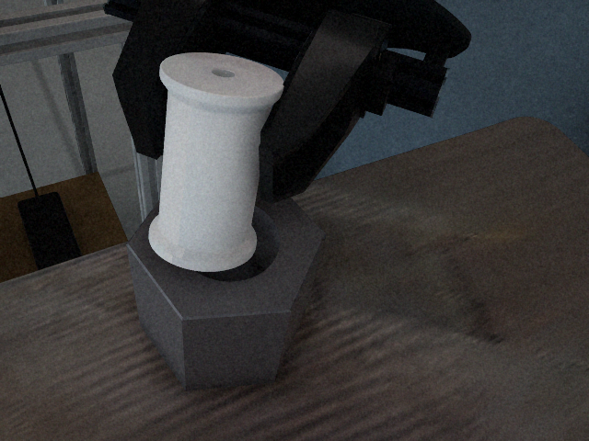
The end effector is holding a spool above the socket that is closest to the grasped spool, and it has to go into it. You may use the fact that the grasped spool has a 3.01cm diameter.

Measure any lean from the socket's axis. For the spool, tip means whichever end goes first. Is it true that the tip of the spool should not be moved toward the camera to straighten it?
Yes
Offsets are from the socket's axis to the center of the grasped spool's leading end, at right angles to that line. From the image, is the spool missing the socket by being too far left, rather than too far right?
Yes
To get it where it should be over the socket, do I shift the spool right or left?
right
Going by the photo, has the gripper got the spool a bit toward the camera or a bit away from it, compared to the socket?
A bit toward the camera, 8.0 mm.
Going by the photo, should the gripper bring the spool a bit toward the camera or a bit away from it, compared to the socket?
A bit away from the camera, 8.0 mm.
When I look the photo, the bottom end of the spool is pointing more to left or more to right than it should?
left
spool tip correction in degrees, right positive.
4.9
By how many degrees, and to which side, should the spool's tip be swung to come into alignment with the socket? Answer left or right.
4.9 degrees, right
